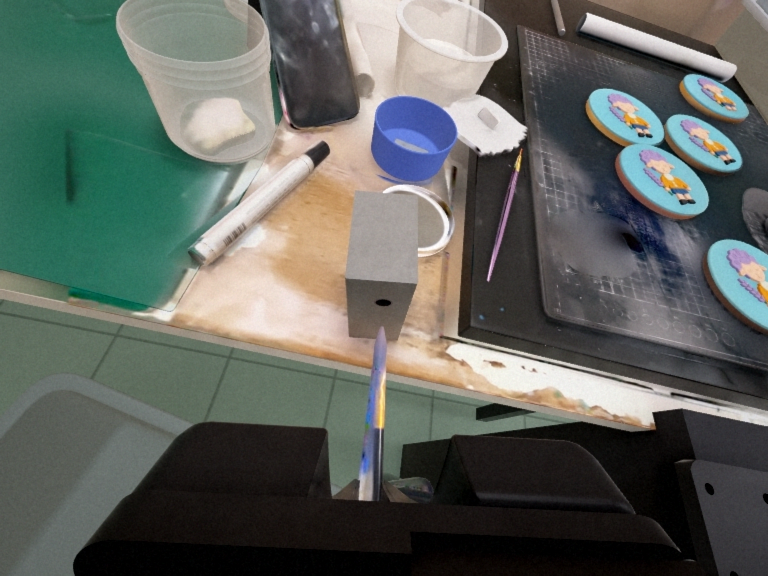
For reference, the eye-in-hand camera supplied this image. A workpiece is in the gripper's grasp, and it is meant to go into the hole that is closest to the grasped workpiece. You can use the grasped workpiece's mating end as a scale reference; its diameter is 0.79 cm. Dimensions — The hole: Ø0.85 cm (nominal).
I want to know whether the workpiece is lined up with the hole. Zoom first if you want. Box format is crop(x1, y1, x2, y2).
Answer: crop(330, 280, 450, 400)
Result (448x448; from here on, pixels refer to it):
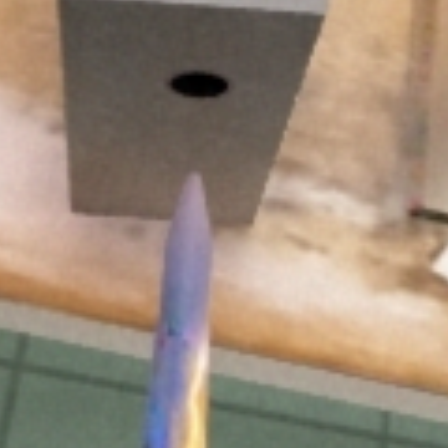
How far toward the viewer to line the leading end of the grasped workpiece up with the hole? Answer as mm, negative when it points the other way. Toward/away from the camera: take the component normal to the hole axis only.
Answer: 4.6
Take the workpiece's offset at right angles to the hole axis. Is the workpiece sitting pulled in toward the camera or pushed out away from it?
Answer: Pushed out away from the camera, 4.6 mm.
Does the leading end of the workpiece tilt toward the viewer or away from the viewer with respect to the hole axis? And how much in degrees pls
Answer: 0°
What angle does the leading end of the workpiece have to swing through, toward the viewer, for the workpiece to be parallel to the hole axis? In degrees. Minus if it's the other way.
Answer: 0
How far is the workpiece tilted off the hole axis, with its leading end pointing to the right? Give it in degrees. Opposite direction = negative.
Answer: 1
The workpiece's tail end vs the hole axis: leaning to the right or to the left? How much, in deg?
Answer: Left, 1°
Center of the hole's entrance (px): (198, 85)
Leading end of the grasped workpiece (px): (193, 175)
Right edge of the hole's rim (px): (228, 86)
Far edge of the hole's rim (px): (198, 97)
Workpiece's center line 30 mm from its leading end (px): (178, 390)
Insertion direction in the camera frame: [0.04, -0.88, 0.47]
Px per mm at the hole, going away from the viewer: 3.0
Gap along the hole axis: 12.1 mm
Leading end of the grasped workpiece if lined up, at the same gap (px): (195, 163)
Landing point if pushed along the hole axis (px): (197, 98)
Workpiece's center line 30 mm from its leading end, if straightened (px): (183, 390)
